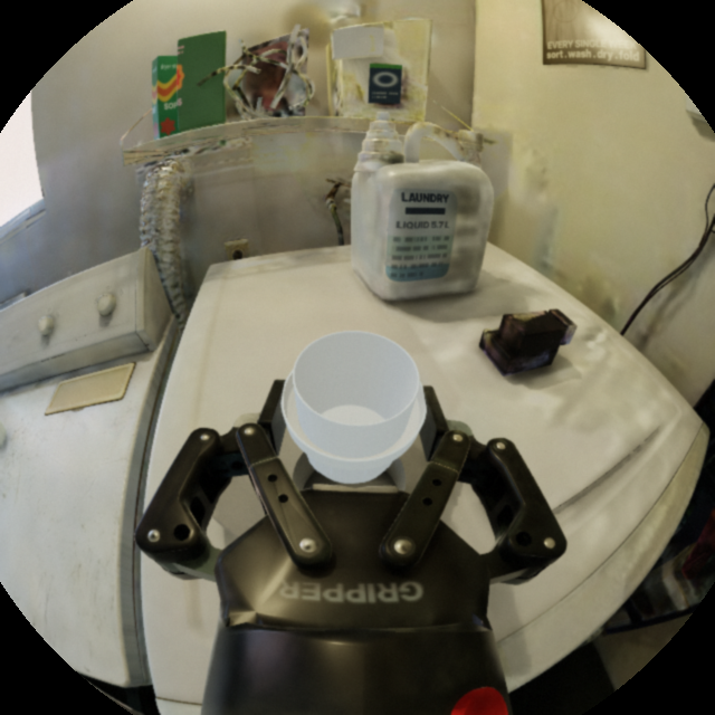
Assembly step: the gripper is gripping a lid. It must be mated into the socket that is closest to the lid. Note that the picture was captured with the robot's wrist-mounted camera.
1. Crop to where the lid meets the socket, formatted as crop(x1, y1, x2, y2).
crop(210, 340, 500, 630)
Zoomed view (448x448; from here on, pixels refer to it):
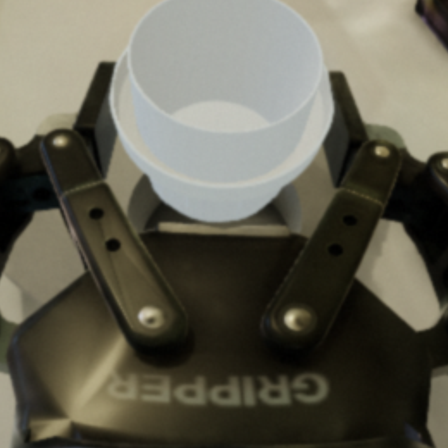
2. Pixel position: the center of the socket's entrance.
(214, 212)
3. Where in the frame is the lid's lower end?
(216, 157)
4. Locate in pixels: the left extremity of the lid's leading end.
(144, 156)
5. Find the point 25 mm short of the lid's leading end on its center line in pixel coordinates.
(219, 123)
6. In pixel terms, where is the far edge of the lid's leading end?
(214, 99)
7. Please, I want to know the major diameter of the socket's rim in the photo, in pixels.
175 px
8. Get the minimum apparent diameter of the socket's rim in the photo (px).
152 px
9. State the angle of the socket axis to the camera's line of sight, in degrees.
27°
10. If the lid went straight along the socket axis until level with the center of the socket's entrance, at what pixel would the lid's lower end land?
(216, 163)
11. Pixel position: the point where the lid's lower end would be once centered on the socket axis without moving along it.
(213, 206)
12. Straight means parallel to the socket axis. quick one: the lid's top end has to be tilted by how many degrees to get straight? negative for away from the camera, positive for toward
-5°
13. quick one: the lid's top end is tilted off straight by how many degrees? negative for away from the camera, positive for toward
+5°
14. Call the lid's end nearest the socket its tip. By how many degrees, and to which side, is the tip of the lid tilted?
3° to the left
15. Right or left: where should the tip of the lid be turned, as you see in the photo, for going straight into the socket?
right
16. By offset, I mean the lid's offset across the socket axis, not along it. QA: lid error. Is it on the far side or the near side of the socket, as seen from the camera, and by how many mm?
Far side, 22.9 mm
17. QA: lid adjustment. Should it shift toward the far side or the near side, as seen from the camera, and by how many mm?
Near side, 22.9 mm
